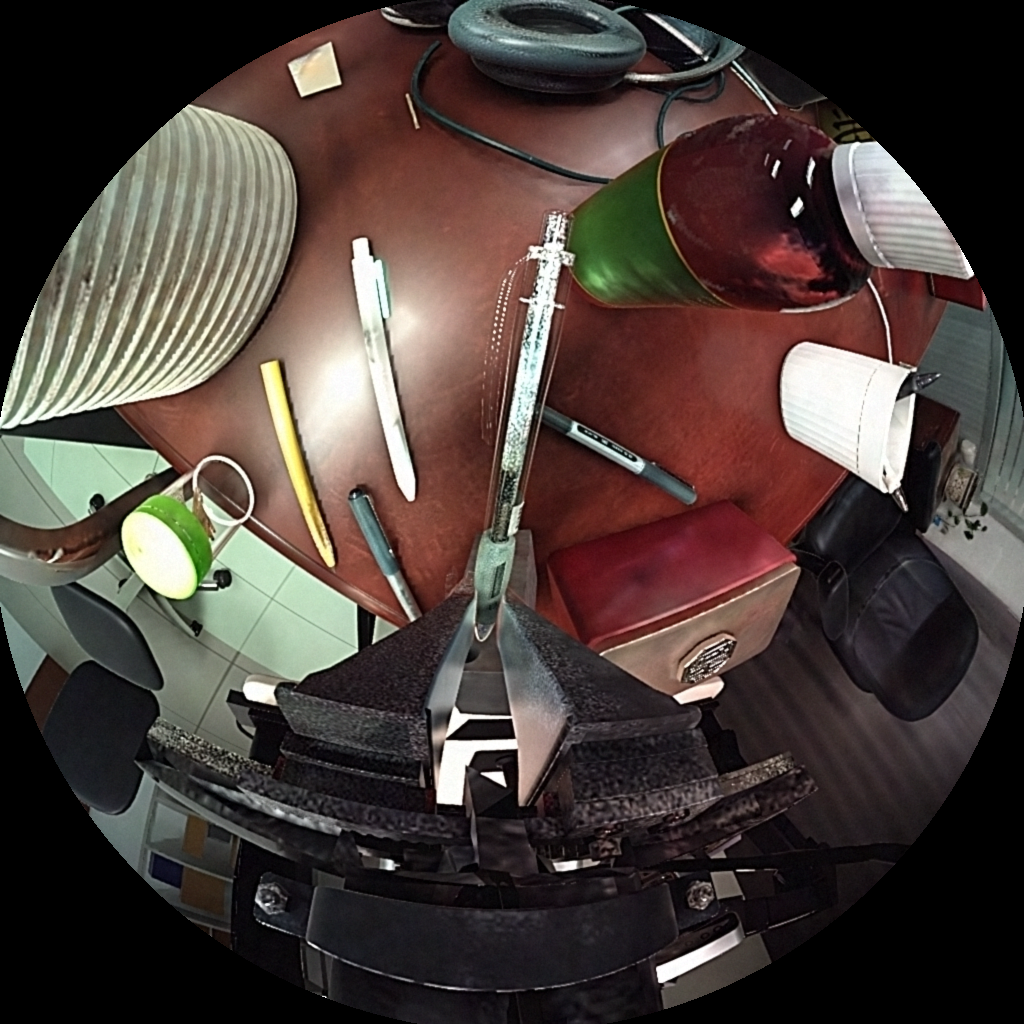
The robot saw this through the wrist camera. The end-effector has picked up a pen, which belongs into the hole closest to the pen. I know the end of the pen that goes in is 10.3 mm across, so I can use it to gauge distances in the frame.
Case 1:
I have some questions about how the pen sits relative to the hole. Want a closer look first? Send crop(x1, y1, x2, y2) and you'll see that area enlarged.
crop(410, 540, 550, 680)
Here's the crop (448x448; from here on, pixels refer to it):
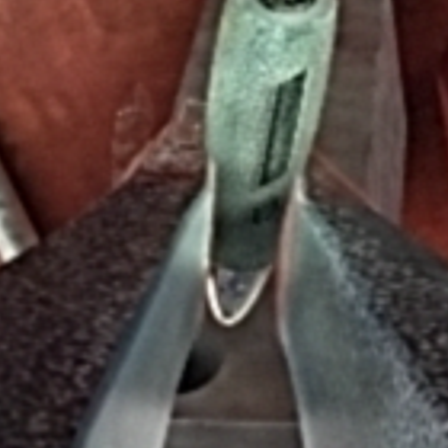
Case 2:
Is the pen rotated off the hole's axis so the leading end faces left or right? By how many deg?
left, 13°
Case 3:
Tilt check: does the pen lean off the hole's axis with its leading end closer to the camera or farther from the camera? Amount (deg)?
farther, 12°
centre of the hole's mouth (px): (179, 358)
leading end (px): (227, 315)
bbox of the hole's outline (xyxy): [135, 323, 224, 394]
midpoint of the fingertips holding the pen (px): (249, 162)
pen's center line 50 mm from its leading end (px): (275, 37)
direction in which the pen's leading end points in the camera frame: [-0.16, 0.78, 0.60]
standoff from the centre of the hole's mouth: 7.5 mm
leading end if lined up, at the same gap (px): (166, 323)
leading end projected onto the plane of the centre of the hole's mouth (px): (238, 350)
